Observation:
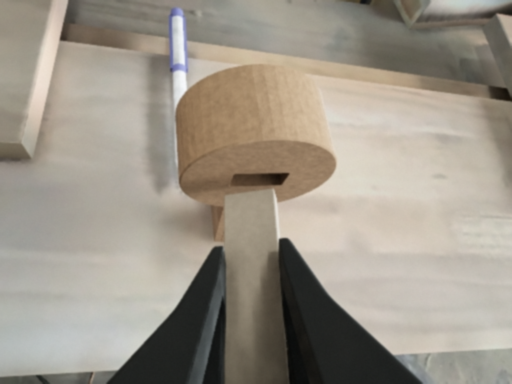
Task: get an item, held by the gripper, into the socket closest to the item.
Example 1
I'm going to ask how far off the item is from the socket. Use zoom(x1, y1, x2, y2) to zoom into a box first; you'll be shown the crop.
zoom(130, 120, 380, 370)
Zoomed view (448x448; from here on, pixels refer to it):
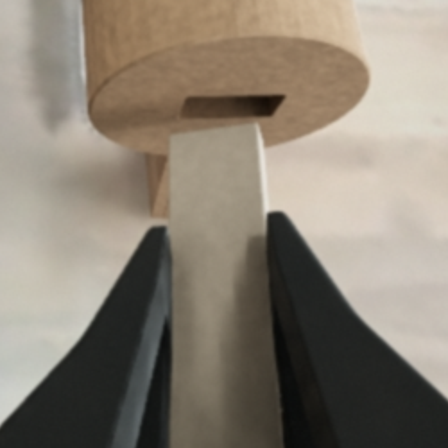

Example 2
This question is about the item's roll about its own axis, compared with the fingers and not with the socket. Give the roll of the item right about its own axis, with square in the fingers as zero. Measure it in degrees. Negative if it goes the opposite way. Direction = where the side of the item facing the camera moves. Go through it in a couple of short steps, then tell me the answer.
Across its leading end, its midline runs from (173, 143) to (260, 131)
Square in the fingers, that would run from (172, 139) to (260, 135)
So it's rolled about 10° left
Final answer: -10

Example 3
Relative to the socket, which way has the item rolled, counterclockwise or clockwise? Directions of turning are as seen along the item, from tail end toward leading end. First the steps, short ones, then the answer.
Across its leading end, its midline runs from (173, 143) to (260, 131)
Matched to the socket, that would run from (172, 134) to (259, 140)
So it's rolled about 23° counterclockwise
Final answer: Counterclockwise

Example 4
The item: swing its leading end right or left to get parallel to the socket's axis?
Left

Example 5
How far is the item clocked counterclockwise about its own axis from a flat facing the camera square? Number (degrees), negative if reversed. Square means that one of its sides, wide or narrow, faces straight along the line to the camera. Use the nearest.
10

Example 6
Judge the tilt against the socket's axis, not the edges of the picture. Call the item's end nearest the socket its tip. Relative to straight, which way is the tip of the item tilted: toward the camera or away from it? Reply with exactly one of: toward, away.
away

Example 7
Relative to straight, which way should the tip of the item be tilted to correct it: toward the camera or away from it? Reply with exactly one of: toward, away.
toward
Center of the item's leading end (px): (216, 137)
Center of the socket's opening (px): (231, 107)
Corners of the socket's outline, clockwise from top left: (186, 96), (287, 94), (271, 116), (177, 119)
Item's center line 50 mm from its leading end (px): (228, 400)
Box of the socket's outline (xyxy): [177, 94, 287, 119]
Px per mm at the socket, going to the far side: 1.9
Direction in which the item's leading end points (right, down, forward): [-0.05, -0.85, 0.52]

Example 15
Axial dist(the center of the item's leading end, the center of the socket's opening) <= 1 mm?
No
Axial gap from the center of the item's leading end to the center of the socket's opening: 6.4 mm
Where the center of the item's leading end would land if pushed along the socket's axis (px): (212, 109)
